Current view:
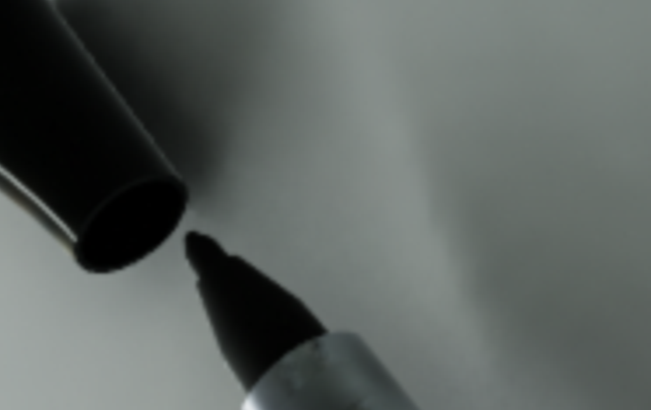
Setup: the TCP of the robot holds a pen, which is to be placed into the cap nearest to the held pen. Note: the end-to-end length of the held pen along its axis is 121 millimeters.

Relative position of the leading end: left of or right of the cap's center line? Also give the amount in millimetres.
right, 4.3 mm
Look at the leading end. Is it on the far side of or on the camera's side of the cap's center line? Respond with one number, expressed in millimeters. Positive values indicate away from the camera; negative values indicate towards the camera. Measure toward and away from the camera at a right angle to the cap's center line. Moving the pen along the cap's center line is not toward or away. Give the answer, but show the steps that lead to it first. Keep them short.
Leading end at (188, 234), cap at (131, 224)
Gap along the axis ≈ 11.4 mm
Pushed straight in, it lands at (133, 166)
Its miss has a component of 43.9 px towards the camera
Scale that way ≈ 4.75 px/mm
Offset = 43.9 / 4.75 = 9.2 mm
=> -9.2
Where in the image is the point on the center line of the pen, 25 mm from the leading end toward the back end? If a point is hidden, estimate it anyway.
(311, 394)
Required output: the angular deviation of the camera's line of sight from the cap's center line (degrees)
58°
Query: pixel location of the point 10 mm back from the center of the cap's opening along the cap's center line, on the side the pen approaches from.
(177, 282)
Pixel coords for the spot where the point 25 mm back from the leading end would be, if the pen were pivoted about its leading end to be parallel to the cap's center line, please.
(320, 396)
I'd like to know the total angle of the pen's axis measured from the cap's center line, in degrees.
4°
